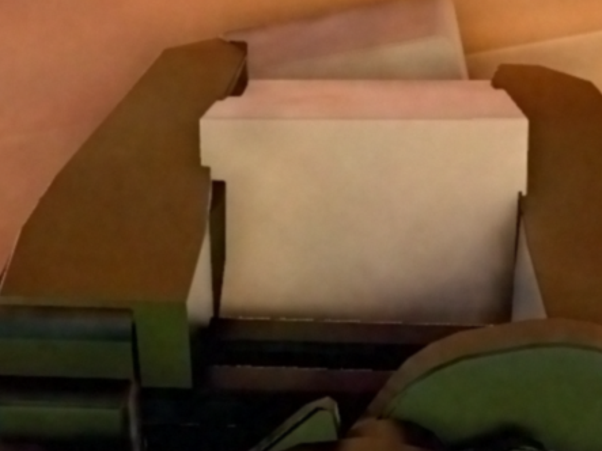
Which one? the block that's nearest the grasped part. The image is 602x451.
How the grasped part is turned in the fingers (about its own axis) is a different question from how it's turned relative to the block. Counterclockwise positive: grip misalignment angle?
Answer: +2°
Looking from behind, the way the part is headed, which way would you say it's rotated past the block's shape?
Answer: Clockwise.
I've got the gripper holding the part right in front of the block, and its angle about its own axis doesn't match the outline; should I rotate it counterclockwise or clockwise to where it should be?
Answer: Rotate it 12° counterclockwise.
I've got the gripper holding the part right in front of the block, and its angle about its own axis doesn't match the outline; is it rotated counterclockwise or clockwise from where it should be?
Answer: It's rotated 12° clockwise from where it should be.
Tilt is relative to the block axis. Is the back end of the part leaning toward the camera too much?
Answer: Yes
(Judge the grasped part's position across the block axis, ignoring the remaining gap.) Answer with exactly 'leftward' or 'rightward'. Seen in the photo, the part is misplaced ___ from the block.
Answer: rightward
